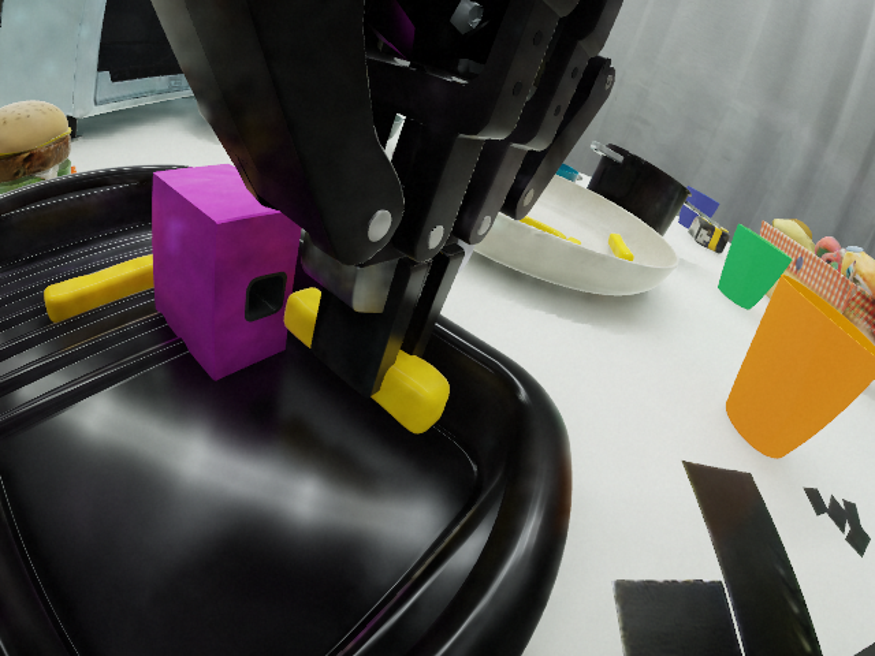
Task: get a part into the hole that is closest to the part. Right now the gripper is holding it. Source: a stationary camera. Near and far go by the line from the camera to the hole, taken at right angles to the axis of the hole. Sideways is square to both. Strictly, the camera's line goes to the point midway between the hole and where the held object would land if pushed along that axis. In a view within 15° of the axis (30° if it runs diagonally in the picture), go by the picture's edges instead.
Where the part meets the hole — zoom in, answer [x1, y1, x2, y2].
[200, 220, 340, 360]
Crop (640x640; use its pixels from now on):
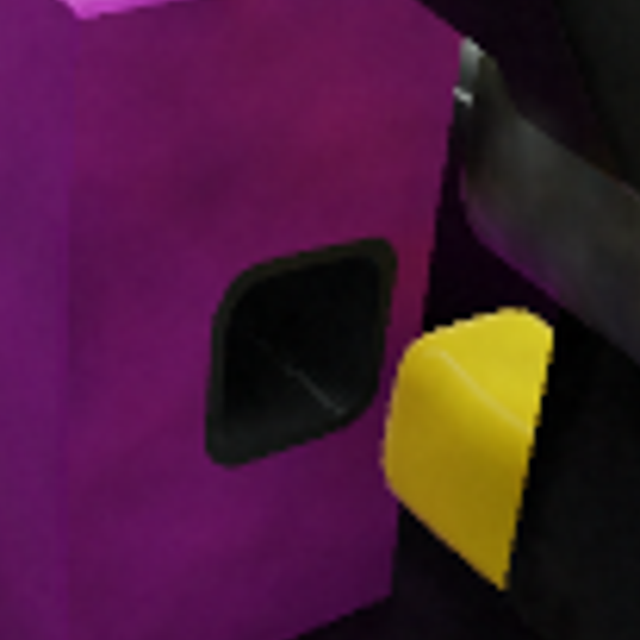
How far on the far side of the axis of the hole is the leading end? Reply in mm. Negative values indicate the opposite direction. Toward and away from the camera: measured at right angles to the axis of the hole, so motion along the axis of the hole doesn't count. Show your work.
Leading end at (435, 379), hole at (300, 351)
Gap along the axis ≈ 9.8 mm
Pushed straight in, it lands at (346, 308)
Its miss has a component of 9.8 px farther from the camera
Scale that way ≈ 9.8 px/mm
Offset = 9.8 / 9.8 = 1.0 mm
Answer: 1.0
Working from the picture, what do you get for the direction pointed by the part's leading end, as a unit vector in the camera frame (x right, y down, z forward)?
[-0.79, -0.51, 0.34]
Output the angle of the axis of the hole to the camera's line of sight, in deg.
48°
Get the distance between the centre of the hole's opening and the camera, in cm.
13.3 cm
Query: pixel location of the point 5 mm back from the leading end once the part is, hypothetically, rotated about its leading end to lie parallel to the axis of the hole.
(483, 418)
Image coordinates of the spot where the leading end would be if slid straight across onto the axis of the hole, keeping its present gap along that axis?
(388, 424)
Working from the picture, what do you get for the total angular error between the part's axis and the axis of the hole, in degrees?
0°
